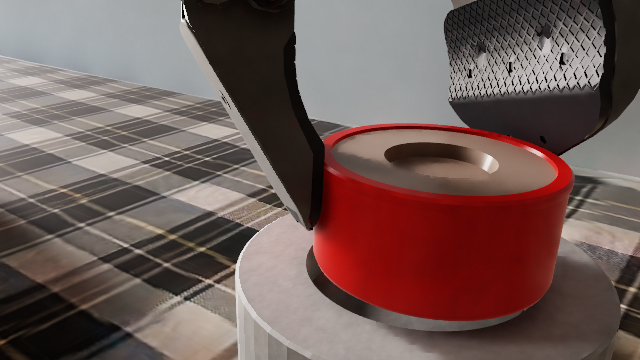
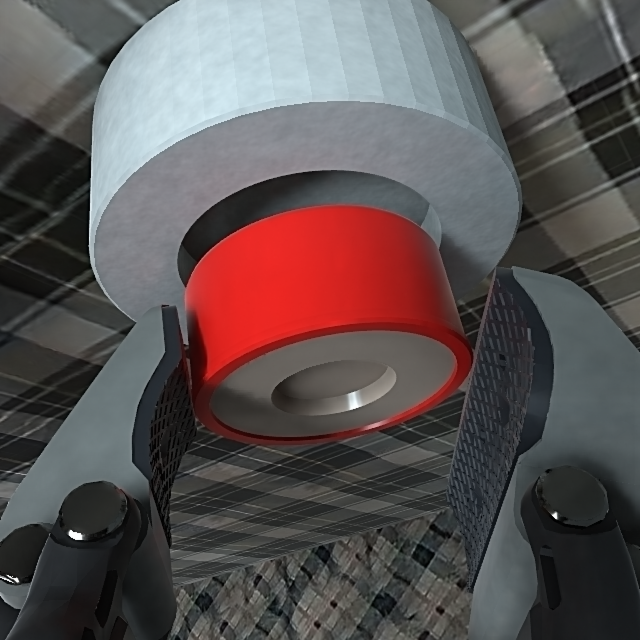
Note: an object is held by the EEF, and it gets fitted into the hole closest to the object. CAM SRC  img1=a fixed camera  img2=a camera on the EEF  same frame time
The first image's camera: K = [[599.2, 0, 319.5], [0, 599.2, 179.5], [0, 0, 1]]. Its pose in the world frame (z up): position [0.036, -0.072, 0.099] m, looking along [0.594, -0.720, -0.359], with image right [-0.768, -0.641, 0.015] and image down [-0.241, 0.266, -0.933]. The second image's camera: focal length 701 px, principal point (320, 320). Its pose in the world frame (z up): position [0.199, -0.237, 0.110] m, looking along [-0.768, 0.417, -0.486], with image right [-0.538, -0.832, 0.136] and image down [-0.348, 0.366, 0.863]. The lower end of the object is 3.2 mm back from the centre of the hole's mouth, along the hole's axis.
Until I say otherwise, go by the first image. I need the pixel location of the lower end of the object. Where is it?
(428, 259)
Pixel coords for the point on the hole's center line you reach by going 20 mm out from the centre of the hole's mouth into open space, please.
(426, 183)
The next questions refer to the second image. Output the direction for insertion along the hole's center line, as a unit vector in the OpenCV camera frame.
[-0.14, -0.86, 0.49]
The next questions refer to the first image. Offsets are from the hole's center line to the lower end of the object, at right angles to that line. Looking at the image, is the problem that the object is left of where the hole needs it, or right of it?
It's right of it.
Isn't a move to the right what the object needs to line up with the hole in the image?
No
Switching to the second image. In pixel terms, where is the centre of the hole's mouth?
(311, 260)
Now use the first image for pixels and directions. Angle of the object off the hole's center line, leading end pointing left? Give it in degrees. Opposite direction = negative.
1
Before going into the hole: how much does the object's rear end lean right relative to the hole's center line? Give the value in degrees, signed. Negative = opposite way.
1
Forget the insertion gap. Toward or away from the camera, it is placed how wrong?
Too much toward the camera
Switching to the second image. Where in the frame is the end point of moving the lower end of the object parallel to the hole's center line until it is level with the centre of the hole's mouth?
(311, 270)
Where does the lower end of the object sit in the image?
(313, 283)
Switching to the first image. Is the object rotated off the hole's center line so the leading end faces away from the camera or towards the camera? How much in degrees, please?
towards, 1°
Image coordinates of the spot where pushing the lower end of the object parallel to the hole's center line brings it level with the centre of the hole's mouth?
(427, 271)
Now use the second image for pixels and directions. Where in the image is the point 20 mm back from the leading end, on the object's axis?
(330, 371)
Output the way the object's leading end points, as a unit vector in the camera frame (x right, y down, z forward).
[-0.17, -0.86, 0.49]
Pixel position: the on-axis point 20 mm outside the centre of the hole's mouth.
(325, 348)
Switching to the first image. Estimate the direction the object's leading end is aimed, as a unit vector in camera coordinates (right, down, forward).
[-0.04, 0.94, 0.34]
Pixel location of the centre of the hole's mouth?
(419, 263)
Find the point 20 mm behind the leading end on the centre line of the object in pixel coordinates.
(438, 175)
